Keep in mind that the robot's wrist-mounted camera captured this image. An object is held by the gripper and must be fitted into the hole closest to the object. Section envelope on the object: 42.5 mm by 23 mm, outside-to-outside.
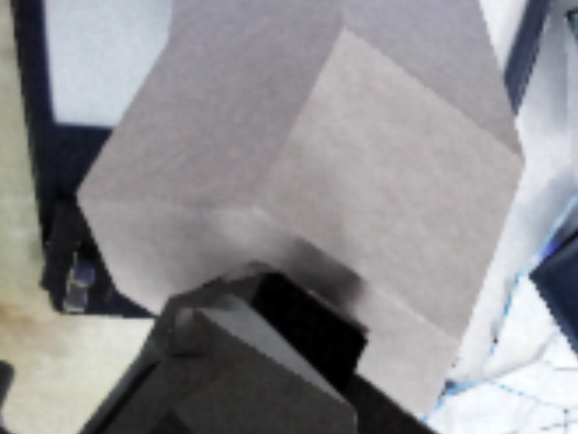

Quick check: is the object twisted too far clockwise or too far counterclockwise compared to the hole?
clockwise
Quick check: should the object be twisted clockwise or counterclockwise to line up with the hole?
counterclockwise
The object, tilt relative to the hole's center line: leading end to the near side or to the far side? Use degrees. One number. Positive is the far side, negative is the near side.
1
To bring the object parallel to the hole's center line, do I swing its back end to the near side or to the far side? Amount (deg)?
far side, 1 degree
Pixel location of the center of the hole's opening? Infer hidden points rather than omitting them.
(263, 315)
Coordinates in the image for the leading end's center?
(262, 314)
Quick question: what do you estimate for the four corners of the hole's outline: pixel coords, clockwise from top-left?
(169, 300), (258, 257), (375, 332), (267, 359)
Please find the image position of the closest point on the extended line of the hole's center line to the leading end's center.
(262, 318)
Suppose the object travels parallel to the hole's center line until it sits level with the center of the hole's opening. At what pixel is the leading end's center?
(264, 310)
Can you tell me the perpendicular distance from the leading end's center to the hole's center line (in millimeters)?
2.6 mm
